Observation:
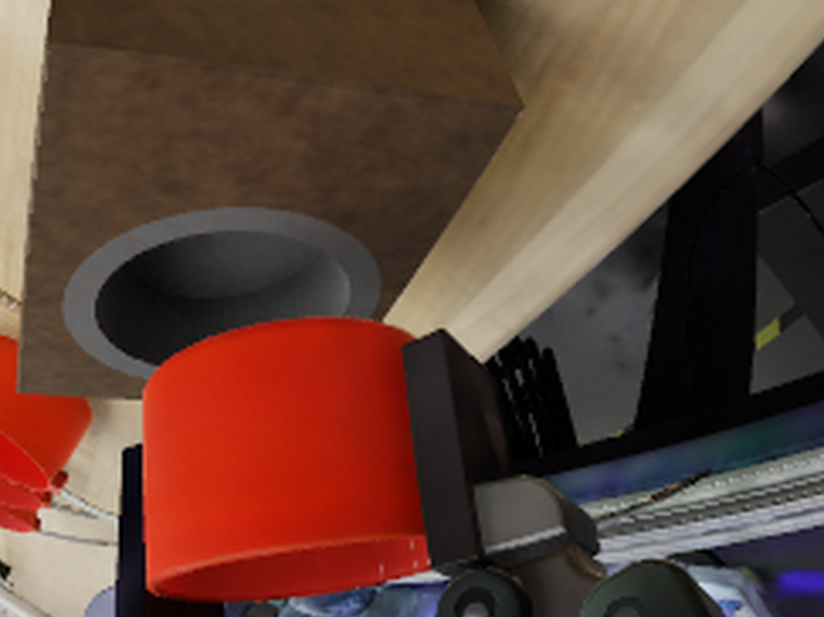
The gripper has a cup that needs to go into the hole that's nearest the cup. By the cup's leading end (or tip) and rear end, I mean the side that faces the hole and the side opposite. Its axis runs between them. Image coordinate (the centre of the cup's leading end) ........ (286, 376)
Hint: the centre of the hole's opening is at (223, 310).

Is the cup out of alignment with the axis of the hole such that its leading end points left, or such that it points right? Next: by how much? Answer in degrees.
0°
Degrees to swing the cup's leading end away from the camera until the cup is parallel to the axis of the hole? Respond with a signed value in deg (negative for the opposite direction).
5
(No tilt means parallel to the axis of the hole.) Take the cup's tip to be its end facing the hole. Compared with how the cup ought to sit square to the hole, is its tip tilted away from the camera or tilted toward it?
Toward it
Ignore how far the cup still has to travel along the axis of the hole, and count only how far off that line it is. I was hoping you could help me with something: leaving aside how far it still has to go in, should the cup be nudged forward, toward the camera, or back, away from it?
back
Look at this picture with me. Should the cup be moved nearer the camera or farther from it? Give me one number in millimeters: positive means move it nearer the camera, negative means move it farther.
-17.9 mm
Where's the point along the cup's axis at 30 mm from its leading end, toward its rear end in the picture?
(310, 544)
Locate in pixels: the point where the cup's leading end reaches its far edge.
(288, 423)
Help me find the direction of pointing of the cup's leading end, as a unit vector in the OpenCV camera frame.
[-0.10, -0.81, 0.58]
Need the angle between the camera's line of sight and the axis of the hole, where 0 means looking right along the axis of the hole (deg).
58°
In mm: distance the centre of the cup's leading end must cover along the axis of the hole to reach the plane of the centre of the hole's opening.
26.6 mm
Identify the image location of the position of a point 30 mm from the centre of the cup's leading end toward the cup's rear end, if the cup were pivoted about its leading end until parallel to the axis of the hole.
(310, 540)
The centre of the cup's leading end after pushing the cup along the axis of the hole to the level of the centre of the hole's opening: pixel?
(269, 254)
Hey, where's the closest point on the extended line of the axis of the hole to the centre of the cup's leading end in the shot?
(235, 425)
